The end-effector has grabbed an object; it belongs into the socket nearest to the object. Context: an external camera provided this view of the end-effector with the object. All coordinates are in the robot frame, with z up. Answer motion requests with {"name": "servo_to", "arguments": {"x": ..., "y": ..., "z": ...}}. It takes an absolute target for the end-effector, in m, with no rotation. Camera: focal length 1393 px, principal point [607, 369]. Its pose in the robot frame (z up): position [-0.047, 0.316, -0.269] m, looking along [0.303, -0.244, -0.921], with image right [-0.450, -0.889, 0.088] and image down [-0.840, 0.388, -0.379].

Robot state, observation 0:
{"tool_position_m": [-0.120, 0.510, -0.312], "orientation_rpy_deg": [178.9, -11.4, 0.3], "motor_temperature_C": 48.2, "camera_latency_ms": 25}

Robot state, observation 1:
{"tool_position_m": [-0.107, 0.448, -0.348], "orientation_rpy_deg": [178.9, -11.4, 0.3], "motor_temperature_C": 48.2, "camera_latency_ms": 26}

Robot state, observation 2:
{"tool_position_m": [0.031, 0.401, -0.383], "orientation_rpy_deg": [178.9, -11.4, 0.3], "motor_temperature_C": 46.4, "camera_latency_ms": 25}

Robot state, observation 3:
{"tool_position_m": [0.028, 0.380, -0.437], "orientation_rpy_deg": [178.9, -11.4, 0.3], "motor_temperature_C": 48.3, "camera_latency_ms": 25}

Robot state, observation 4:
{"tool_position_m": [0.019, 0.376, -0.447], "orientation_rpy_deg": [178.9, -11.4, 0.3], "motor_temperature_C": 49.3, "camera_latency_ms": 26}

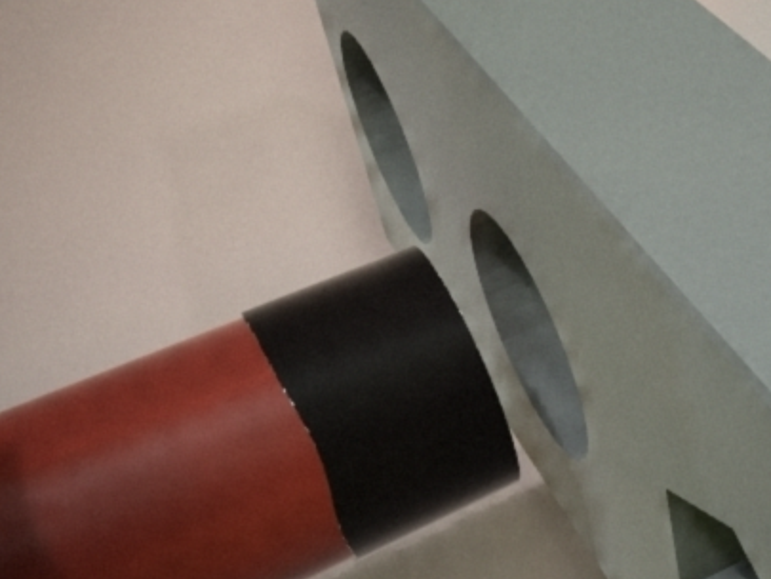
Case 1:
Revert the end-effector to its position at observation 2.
{"name": "servo_to", "arguments": {"x": 0.031, "y": 0.401, "z": -0.383}}
